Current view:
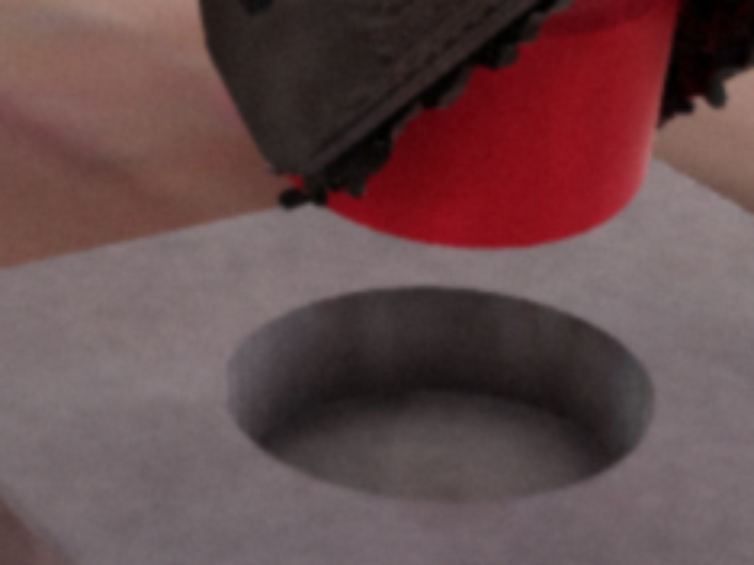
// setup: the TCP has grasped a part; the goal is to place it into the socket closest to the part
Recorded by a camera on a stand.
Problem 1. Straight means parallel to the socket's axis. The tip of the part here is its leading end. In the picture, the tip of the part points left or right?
left
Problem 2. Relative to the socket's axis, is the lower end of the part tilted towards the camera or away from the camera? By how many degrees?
away, 9 degrees
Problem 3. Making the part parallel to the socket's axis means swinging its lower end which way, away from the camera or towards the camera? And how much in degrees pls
towards, 9 degrees
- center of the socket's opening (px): (442, 384)
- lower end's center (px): (456, 139)
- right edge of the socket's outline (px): (655, 395)
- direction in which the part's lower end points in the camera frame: [-0.17, 0.76, 0.63]
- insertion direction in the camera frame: [-0.10, 0.85, 0.51]
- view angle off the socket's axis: 60 degrees
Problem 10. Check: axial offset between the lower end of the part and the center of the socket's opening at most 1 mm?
no
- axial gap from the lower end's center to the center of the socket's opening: 23 mm
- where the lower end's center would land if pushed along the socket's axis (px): (444, 381)
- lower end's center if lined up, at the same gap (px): (454, 142)
